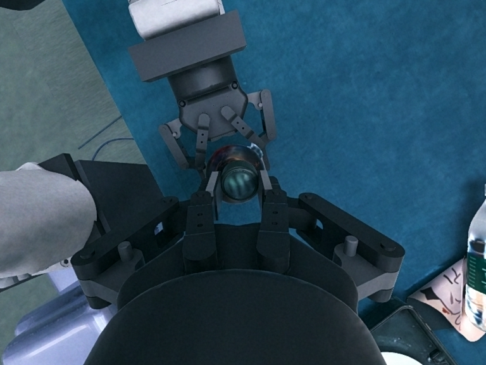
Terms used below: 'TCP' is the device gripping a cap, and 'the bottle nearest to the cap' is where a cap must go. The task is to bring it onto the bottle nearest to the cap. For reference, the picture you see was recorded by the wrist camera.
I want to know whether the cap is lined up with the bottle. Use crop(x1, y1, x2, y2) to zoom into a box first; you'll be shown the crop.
crop(190, 130, 290, 230)
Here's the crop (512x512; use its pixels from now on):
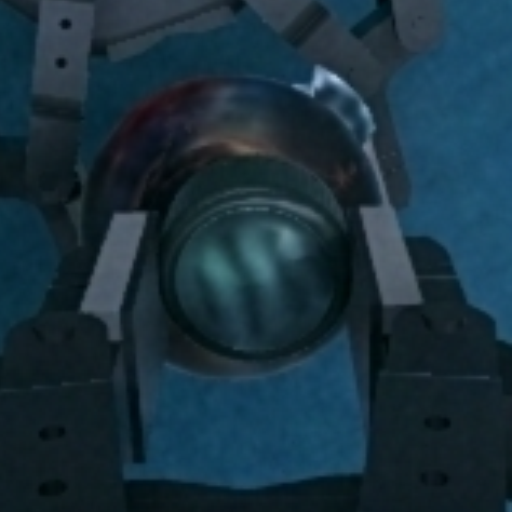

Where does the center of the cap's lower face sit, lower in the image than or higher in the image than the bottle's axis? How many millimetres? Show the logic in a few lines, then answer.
Leading end at (255,237), bottle at (219,233)
Gap along the axis ≈ 14.0 mm
Pushed straight on, it lands at (256,235)
Its miss has a component of 2.3 px down in the image
Scale that way ≈ 5.9 px/mm
Offset = 2.3 / 5.9 = 0.4 mm
Final answer: lower, 0.4 mm

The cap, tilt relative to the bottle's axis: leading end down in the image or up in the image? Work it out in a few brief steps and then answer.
Leading end at (255,237)
10 mm back along its center line: (255,264)
If it were straight, that would be at (254,239)
The difference has a component of 25.8 px down in the image
At about 6.69 px/mm, that's 25.8 / 6.69 = 3.9 mm
Its rear end leans asin(3.9 / 10) = 23° that way, so its leading end points up in the image
Final answer: up
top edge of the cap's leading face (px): (255,151)
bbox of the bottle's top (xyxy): [145, 159, 293, 307]
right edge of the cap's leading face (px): (346,237)
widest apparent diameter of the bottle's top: 150 px
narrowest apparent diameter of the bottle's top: 147 px
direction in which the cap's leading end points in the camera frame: [-0.01, -0.43, 0.90]
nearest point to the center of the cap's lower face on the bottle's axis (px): (215,235)
